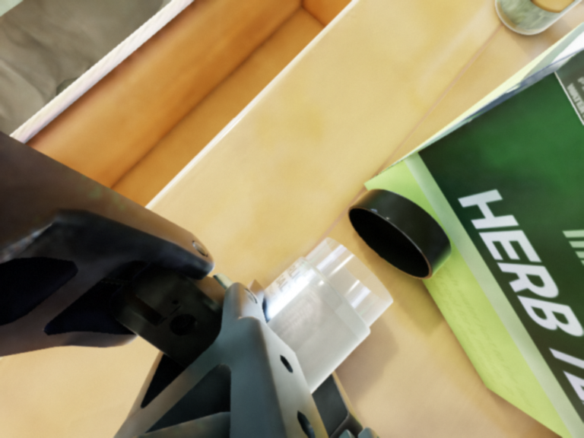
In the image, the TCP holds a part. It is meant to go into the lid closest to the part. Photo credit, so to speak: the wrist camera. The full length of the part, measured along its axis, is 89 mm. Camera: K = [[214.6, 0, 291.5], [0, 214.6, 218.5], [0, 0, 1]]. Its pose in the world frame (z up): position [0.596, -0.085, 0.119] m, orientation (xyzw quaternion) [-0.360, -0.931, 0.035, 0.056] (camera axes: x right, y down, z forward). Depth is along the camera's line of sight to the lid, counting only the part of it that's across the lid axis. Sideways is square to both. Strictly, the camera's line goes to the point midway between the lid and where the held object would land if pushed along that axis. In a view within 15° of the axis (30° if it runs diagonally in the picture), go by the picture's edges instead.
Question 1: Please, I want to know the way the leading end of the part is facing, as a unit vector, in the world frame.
[-1.00, 0.01, 0.01]

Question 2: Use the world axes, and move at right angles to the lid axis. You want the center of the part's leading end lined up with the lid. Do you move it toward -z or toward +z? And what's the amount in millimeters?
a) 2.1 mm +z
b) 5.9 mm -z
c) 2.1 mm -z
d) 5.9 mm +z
a

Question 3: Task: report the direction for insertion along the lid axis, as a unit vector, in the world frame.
[-1.00, 0.00, 0.01]

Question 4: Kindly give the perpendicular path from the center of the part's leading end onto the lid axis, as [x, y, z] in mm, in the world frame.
[0.0, -0.4, 2.1]

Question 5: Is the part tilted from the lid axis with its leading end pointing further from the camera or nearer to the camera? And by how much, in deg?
0°
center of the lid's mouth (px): [383, 242]
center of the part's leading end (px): [356, 268]
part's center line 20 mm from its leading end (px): [324, 299]
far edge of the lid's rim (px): [374, 251]
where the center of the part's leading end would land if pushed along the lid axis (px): [382, 242]
